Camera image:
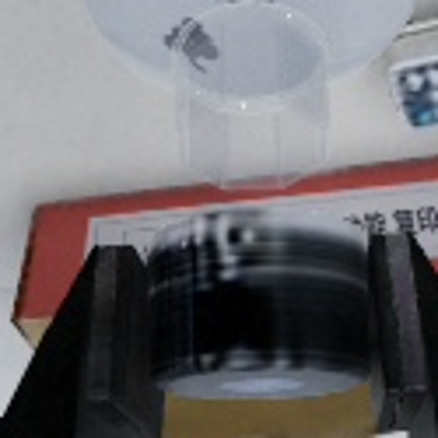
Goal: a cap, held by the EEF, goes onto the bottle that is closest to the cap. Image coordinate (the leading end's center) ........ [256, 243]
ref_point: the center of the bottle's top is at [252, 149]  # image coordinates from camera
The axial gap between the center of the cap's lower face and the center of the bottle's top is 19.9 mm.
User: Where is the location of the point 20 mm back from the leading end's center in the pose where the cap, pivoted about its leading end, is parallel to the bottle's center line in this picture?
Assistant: [260, 374]
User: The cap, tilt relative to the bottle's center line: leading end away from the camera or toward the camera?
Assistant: toward
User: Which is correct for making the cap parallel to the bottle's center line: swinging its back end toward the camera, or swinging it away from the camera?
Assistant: toward
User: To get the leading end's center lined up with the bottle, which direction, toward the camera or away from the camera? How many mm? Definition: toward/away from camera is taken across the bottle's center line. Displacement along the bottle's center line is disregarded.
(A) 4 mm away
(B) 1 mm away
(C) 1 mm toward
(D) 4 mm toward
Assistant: A
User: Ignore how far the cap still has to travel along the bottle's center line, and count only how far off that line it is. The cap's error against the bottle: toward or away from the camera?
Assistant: Toward
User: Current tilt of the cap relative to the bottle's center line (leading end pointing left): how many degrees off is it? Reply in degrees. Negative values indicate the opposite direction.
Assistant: 0
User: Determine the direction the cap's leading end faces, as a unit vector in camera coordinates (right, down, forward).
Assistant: [-0.02, -0.93, 0.38]
